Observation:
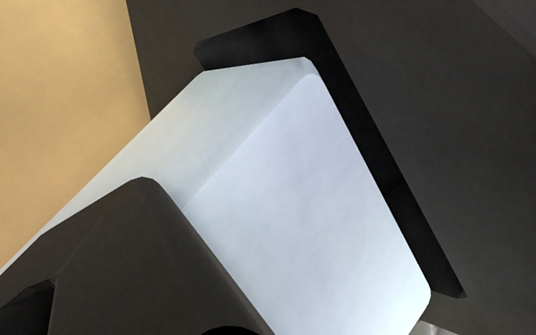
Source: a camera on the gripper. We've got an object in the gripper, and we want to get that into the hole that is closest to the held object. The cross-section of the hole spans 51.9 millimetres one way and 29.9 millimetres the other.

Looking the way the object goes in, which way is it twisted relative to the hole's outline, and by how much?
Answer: Clockwise, 4°

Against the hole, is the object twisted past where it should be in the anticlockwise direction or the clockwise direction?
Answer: clockwise

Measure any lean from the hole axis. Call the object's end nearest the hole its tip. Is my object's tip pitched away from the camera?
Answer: Yes.

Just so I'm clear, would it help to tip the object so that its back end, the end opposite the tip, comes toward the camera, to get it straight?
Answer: No

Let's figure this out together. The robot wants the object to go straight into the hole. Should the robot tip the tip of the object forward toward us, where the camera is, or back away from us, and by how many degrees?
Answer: Forward toward us, 2 degrees.

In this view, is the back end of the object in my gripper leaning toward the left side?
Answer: No

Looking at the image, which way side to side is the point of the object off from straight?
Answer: Left

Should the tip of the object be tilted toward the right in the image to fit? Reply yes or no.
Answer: yes

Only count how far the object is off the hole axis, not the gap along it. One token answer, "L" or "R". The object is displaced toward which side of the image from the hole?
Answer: R

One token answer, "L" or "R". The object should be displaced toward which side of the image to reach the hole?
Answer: L
